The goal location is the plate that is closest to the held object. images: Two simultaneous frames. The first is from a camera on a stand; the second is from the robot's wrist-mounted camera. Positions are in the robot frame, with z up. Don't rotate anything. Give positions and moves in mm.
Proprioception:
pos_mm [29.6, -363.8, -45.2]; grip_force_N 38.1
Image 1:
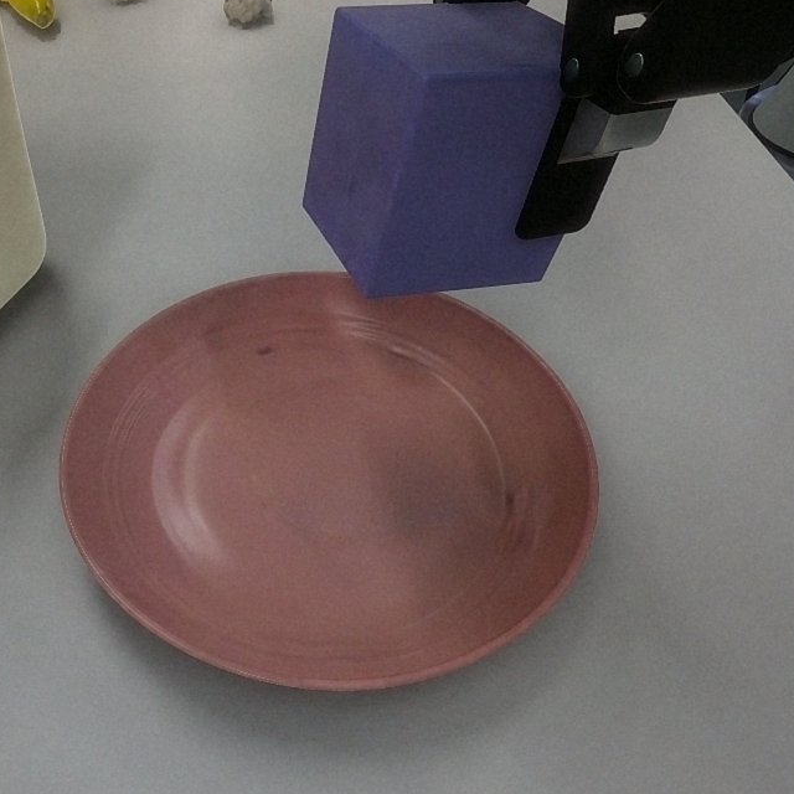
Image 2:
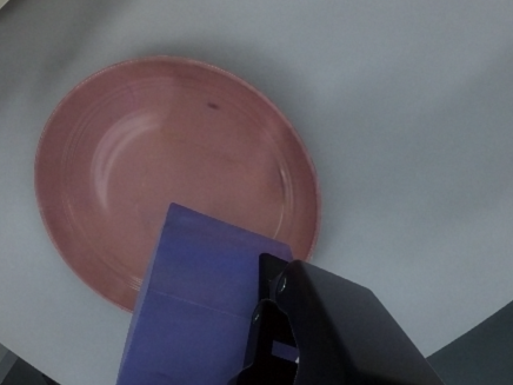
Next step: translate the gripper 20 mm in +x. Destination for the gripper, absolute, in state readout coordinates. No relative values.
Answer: [49.6, -363.8, -45.2]
